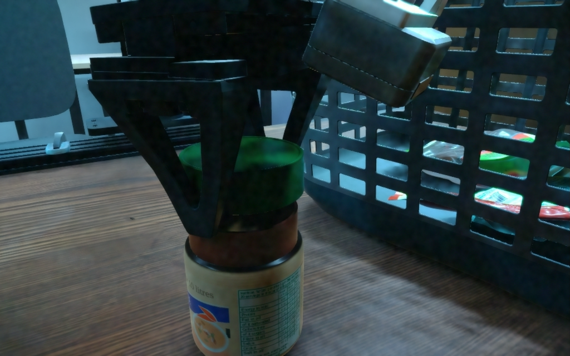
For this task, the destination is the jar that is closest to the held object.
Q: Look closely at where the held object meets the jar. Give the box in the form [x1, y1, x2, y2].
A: [140, 50, 360, 270]
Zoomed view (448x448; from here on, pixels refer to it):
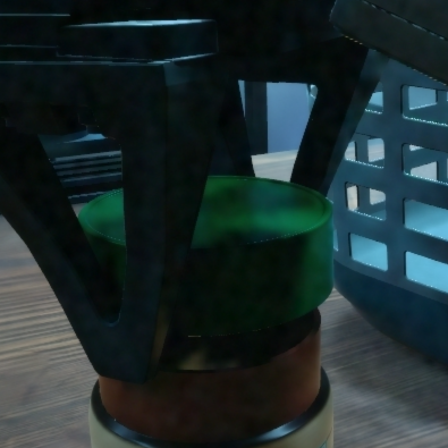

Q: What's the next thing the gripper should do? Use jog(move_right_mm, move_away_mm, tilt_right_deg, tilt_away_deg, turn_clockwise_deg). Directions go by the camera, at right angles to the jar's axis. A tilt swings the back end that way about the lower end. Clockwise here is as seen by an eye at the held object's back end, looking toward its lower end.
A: jog(-0.7, -6.3, 0, -1, 0)

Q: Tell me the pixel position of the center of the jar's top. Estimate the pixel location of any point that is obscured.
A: [209, 317]

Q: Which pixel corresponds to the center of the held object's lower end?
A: [210, 282]

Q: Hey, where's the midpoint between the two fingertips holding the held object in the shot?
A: [212, 319]

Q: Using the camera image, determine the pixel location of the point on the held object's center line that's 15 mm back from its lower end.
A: [207, 229]

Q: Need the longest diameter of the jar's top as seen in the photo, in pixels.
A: 227

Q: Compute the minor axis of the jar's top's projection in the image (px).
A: 98

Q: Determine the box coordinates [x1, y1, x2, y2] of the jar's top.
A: [94, 274, 320, 373]

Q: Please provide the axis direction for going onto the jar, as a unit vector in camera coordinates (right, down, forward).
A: [0.00, 0.93, 0.37]

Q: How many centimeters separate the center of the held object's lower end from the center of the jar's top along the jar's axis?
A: 0.74 cm

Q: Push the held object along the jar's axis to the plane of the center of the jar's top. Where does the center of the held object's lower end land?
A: [211, 307]

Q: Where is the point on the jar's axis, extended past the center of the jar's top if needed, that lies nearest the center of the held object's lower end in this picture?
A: [208, 291]

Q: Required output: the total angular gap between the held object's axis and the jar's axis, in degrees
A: 0.7
